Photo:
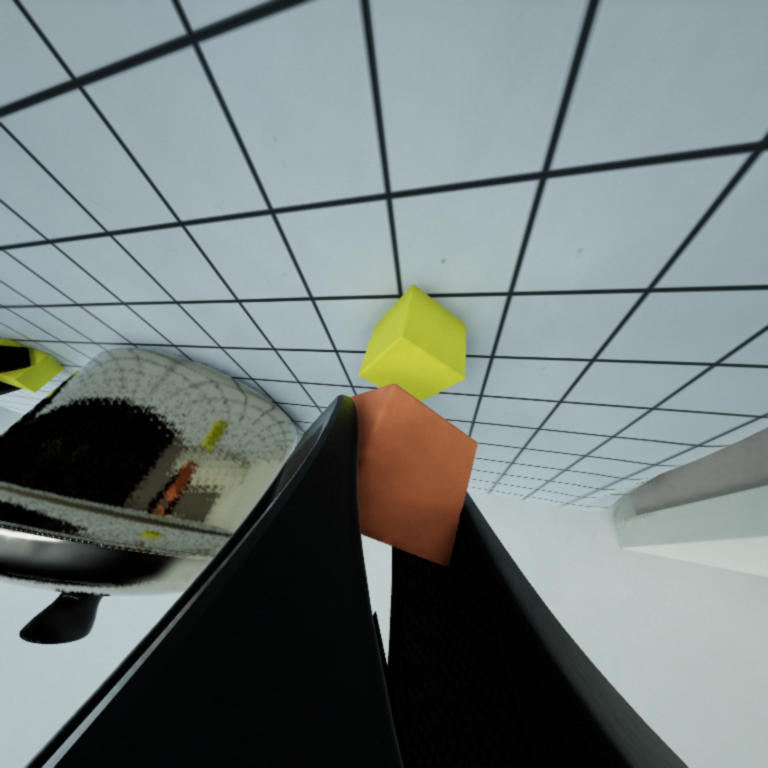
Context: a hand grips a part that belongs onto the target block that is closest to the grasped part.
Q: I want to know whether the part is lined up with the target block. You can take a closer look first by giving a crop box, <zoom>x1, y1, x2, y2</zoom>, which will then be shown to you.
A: <zoom>300, 240, 670, 610</zoom>
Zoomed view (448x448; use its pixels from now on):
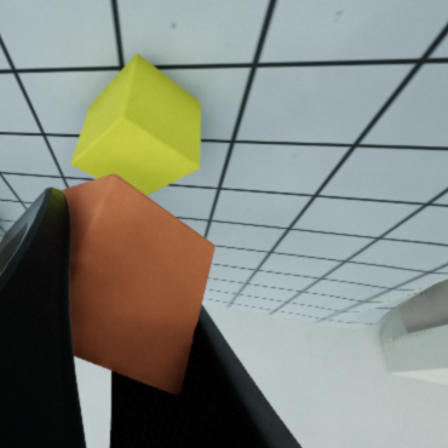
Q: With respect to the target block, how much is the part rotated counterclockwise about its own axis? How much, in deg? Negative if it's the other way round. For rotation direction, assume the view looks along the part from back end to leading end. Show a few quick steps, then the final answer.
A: Across its leading end, its midline runs from (77, 182) to (169, 243)
Matched to the target block, that would run from (75, 183) to (172, 243)
So it's rolled about 4° clockwise
Answer: -4
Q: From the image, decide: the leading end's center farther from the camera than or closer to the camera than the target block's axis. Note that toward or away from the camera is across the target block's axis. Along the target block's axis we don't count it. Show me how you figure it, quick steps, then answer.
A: Leading end at (127, 215), target block at (131, 167)
Gap along the axis ≈ 26.1 mm
Pushed straight on, it lands at (139, 144)
Its miss has a component of 23.8 px closer to the camera
Scale that way ≈ 1.83 px/mm
Offset = 23.8 / 1.83 = 13.0 mm
Answer: Closer
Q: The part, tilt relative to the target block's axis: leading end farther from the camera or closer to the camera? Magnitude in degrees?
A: 8° closer
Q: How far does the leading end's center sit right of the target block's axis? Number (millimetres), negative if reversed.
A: 1.4
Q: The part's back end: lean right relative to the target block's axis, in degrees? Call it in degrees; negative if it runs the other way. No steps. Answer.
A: -11
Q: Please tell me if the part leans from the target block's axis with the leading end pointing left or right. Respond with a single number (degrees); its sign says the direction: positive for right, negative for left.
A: 11
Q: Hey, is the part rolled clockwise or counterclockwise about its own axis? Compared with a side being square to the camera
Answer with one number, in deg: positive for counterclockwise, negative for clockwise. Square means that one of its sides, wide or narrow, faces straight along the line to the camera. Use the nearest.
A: -32
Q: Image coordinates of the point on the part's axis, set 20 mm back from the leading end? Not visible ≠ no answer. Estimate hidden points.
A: (99, 287)
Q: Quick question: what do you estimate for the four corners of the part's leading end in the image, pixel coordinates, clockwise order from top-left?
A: (51, 191), (114, 170), (218, 245), (134, 242)
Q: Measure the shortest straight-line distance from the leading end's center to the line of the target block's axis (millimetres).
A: 13.1
